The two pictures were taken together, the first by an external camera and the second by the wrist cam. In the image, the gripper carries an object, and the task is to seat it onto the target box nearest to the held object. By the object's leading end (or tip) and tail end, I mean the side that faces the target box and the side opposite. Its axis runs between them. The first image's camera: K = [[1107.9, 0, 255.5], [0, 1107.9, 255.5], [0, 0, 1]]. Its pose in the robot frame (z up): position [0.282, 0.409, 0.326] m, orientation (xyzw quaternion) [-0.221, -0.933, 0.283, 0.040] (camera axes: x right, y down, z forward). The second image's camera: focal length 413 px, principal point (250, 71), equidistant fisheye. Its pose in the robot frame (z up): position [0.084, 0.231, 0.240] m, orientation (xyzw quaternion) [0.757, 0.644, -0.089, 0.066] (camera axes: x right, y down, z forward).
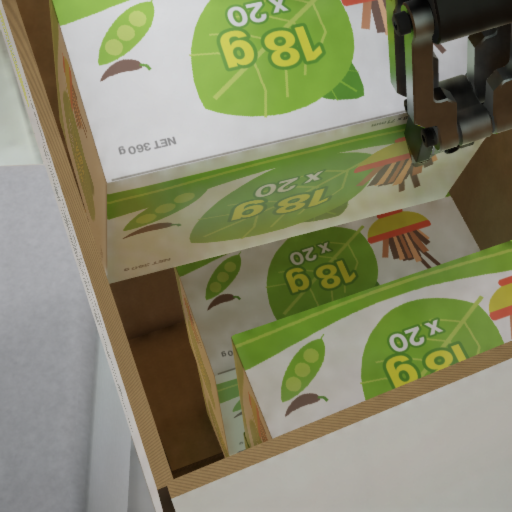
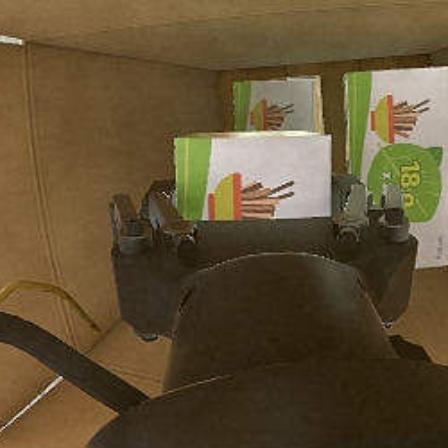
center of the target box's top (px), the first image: (332, 266)
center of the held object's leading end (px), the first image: (253, 160)
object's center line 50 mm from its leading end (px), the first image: (270, 98)
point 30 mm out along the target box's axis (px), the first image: (332, 230)
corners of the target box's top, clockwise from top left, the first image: (169, 250), (437, 168), (500, 284), (214, 375)
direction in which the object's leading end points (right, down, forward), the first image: [-0.12, 0.36, 0.93]
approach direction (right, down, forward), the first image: [0.05, 0.55, 0.84]
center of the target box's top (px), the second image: (274, 159)
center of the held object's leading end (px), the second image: (250, 232)
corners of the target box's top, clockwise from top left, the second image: (232, 82), (313, 79), (315, 233), (238, 230)
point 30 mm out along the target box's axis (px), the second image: (268, 166)
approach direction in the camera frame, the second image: [0.22, 0.02, 0.98]
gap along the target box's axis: 94.5 mm
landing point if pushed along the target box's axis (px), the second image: (273, 195)
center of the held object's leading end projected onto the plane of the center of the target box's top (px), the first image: (263, 284)
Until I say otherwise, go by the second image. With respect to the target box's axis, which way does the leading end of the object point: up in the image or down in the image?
down
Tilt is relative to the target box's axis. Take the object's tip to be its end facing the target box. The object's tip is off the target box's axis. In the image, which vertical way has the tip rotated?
Down
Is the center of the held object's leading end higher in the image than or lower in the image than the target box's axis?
lower
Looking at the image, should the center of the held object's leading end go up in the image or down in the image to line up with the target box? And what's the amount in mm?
up, 33.5 mm
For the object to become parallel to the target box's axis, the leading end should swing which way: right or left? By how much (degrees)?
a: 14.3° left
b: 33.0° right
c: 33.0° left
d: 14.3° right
d
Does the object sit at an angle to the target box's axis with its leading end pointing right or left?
left
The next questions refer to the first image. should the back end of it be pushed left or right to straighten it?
left
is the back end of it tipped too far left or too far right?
right
